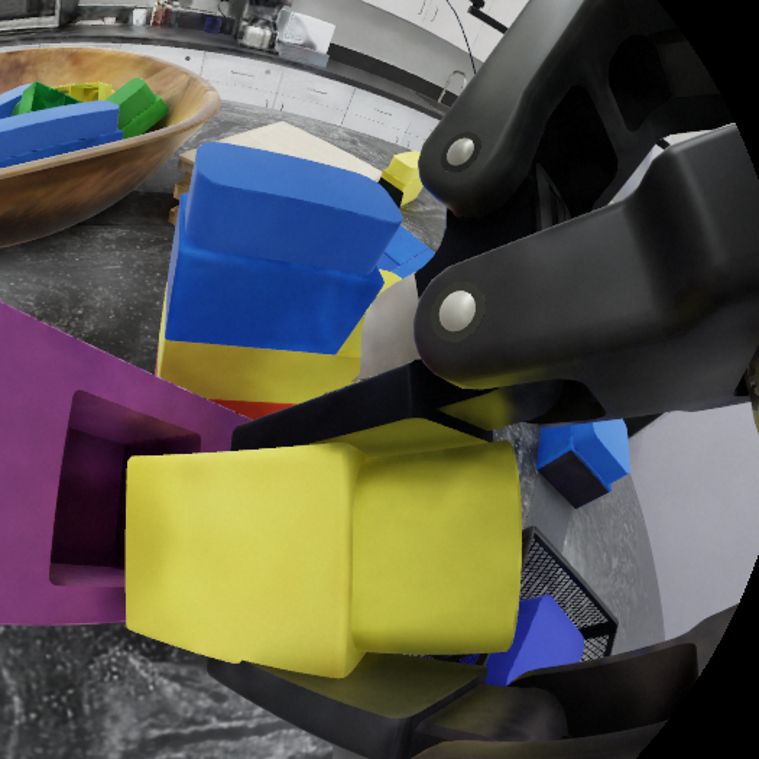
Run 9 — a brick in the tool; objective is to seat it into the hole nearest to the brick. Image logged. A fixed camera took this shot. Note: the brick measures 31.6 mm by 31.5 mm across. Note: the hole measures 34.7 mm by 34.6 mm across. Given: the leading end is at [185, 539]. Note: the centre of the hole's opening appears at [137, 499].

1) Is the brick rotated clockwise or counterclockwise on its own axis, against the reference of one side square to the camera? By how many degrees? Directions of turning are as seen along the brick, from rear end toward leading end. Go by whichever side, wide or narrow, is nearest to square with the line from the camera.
10° counterclockwise

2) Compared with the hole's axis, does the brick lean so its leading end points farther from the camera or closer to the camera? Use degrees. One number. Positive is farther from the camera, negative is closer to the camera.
-3

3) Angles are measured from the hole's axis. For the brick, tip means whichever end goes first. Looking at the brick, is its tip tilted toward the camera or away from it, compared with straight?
toward

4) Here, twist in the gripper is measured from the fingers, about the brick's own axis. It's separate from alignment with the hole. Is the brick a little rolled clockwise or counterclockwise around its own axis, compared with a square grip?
Counterclockwise

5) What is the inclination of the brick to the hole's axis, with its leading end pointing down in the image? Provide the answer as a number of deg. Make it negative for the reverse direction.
-1

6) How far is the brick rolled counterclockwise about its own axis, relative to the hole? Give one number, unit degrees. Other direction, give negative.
7

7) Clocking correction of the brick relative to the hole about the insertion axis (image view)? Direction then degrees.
CW 7 deg

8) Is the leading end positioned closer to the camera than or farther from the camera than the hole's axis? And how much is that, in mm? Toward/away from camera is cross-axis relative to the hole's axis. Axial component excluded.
9.0 mm farther
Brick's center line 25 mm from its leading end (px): [302, 549]
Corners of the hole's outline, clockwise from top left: [74, 387], [201, 434], [191, 584], [48, 585]
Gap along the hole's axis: 4.7 mm
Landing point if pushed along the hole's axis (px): [168, 538]
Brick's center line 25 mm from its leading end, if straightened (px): [298, 546]
